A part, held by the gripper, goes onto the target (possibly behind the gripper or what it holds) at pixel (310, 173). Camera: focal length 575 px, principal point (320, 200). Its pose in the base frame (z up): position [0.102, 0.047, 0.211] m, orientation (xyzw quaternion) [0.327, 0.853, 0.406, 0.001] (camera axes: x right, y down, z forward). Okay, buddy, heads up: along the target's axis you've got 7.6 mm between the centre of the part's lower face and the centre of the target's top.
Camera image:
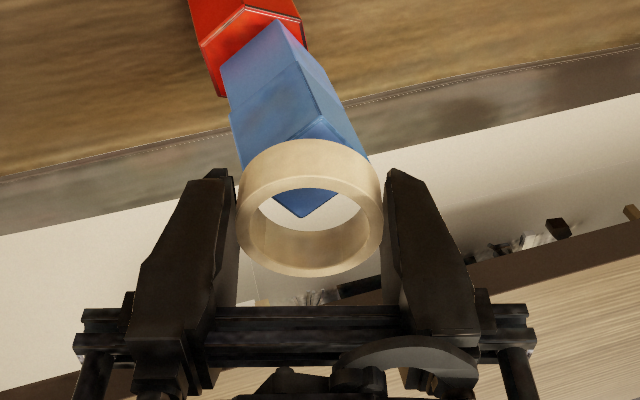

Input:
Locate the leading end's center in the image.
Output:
(309, 192)

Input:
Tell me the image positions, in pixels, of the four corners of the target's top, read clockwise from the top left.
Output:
(240, 177), (322, 115), (375, 169), (301, 222)

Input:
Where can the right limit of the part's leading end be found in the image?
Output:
(378, 179)

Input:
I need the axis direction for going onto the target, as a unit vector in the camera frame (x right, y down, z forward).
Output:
[-0.26, -0.69, 0.67]

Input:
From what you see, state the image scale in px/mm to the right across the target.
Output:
3.4

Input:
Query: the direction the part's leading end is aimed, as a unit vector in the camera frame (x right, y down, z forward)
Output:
[-0.01, -0.70, 0.71]

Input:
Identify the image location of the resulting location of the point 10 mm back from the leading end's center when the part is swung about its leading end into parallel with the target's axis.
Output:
(318, 217)

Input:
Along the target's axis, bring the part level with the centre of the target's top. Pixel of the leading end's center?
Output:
(303, 175)

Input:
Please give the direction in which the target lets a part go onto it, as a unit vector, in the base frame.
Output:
[0.00, 0.00, -1.00]

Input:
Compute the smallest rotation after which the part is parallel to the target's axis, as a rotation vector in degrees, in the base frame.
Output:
[-9, -11, 0]

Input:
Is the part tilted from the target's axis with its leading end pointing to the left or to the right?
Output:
right

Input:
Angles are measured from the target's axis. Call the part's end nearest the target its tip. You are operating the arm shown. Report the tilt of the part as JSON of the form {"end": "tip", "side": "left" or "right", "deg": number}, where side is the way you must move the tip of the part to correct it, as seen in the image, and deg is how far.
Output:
{"end": "tip", "side": "left", "deg": 14}

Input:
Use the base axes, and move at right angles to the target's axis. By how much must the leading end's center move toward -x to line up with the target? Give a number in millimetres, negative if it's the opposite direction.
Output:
2.1

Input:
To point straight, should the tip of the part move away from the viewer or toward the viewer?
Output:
toward

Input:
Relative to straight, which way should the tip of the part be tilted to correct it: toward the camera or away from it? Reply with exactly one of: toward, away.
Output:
toward

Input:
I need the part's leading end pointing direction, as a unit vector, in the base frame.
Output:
[-0.19, 0.16, -0.97]
